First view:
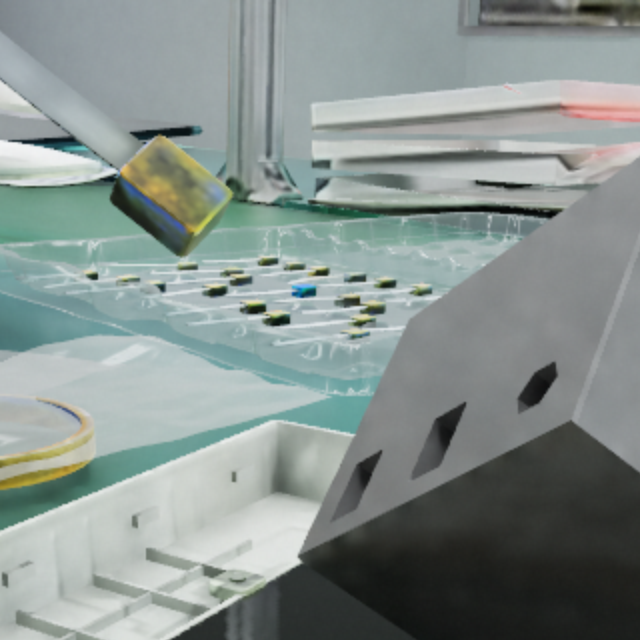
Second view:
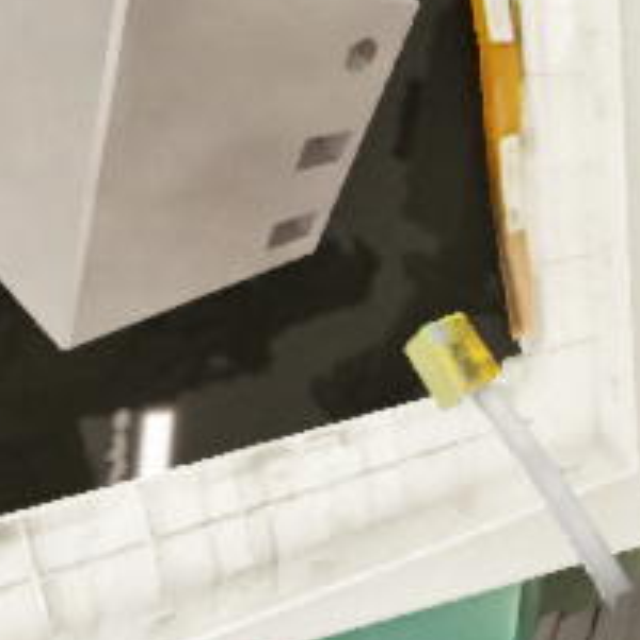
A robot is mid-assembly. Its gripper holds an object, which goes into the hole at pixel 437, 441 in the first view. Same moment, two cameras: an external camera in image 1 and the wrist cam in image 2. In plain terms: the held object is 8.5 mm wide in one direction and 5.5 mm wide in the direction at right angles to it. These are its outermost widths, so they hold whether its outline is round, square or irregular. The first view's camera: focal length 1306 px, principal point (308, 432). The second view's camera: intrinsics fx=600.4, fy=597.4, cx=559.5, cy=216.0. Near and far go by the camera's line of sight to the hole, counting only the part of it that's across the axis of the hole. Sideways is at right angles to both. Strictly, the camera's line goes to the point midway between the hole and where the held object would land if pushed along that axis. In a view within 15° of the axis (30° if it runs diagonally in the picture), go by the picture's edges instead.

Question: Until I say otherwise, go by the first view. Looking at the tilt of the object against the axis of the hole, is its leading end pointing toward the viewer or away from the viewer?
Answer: toward
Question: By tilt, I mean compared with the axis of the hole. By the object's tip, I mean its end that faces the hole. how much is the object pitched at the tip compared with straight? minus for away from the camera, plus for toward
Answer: +14°
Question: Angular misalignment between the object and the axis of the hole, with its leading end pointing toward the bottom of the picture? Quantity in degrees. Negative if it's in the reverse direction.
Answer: 3
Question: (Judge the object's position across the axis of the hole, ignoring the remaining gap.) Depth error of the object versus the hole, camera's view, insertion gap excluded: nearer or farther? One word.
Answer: farther
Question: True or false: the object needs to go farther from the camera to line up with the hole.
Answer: False
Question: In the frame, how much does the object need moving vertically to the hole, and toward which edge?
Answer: 4.4 mm, toward the bottom edge
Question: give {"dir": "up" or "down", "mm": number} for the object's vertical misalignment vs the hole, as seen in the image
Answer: {"dir": "up", "mm": 4.4}
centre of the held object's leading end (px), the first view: (209, 227)
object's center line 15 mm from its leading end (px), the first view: (109, 146)
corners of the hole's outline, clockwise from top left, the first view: (435, 419), (468, 400), (440, 466), (407, 483)
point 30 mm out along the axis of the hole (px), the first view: (232, 292)
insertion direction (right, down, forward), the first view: [0.79, 0.56, 0.25]
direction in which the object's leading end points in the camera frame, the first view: [0.78, 0.63, 0.02]
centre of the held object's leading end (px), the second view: (433, 328)
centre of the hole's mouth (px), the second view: (324, 150)
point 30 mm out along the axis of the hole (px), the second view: (451, 266)
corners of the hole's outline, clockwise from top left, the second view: (306, 139), (352, 130), (339, 160), (294, 172)
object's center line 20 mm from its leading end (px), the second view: (507, 445)
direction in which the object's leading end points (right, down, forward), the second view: [-0.57, -0.78, 0.25]
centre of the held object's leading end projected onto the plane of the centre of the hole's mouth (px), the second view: (274, 179)
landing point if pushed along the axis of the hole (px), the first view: (441, 399)
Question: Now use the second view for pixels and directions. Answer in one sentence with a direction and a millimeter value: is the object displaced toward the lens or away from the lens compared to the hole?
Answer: It is displaced 3.5 mm toward the lens.
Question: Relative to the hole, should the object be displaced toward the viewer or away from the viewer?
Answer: Away from the viewer
